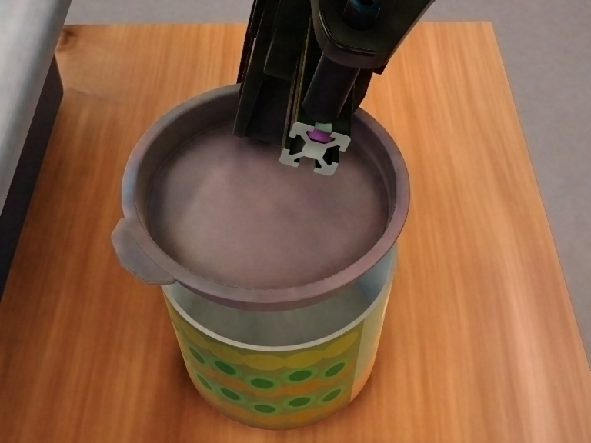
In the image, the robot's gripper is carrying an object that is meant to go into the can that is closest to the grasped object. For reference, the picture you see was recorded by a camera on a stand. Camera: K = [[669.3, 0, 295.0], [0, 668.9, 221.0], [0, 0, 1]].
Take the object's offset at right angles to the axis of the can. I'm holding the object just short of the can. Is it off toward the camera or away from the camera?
It's off away from the camera.
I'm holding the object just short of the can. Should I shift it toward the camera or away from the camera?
I should shift it toward the camera.
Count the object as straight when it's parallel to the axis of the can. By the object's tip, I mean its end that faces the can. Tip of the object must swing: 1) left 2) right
2
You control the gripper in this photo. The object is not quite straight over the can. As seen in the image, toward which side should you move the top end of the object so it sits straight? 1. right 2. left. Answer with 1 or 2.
2
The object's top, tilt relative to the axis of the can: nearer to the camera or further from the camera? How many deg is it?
0°
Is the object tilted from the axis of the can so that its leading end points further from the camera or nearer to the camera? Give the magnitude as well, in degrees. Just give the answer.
0°
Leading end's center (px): (267, 205)
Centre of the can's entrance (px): (276, 240)
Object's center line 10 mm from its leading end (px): (267, 178)
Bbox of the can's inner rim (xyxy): [158, 153, 392, 346]
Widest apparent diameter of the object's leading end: 246 px
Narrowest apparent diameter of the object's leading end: 192 px
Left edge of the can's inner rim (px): (158, 245)
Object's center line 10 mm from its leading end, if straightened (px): (266, 178)
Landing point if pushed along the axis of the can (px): (269, 237)
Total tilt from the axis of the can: 2°
